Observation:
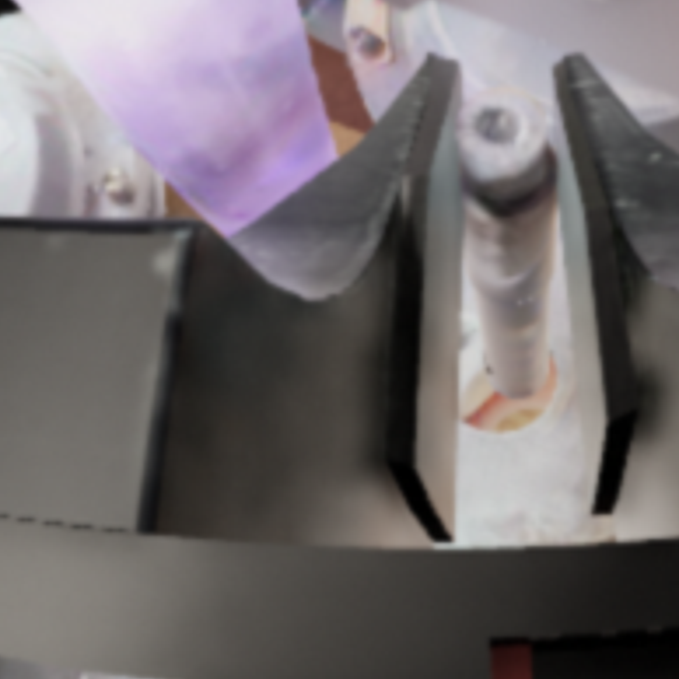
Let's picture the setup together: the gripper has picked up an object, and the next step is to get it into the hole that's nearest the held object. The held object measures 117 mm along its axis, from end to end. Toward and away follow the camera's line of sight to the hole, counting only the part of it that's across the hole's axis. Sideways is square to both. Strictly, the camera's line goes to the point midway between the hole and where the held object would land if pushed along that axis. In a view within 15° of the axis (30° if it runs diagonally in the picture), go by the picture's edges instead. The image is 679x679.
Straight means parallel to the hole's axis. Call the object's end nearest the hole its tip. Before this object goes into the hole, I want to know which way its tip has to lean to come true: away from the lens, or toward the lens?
Toward the lens

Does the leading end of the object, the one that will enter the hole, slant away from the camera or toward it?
away

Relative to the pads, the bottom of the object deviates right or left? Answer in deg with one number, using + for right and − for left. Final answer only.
1
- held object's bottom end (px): (517, 371)
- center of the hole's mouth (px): (499, 377)
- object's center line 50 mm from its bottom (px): (512, 299)
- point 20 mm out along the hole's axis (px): (488, 353)
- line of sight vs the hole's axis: 17 degrees

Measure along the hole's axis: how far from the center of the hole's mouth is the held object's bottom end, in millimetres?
Unclear at this size: roughly 0 to 13 mm. A closer look would help.
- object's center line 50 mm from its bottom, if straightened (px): (491, 299)
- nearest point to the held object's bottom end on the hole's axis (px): (497, 373)
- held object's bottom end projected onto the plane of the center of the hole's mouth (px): (519, 375)
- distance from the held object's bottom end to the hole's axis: 5 mm
